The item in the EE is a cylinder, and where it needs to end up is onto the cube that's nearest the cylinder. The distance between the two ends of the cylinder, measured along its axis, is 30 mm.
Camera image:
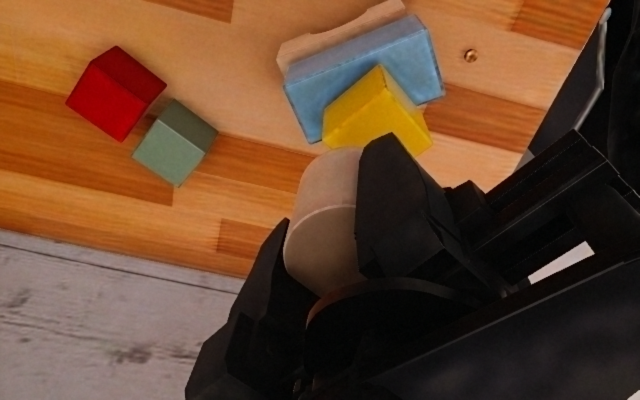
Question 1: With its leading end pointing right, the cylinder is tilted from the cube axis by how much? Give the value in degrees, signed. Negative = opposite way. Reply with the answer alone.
2
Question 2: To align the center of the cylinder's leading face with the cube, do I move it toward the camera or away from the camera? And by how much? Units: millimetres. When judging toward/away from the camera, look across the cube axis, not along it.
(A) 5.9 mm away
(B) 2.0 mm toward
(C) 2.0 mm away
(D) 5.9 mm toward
A
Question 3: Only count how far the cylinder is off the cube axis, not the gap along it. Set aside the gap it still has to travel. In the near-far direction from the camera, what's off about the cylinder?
It's too near the camera.
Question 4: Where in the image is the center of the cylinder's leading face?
[351, 192]
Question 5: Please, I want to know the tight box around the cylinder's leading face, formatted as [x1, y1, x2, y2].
[299, 144, 404, 234]
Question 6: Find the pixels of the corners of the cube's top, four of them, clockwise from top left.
[320, 140], [386, 87], [435, 145], [370, 191]
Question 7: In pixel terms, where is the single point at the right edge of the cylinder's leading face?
[404, 187]
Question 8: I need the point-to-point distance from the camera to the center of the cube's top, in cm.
16.4 cm
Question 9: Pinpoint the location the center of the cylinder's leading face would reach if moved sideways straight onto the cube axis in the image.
[388, 206]
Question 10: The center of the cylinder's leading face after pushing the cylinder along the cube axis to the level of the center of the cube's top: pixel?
[348, 131]
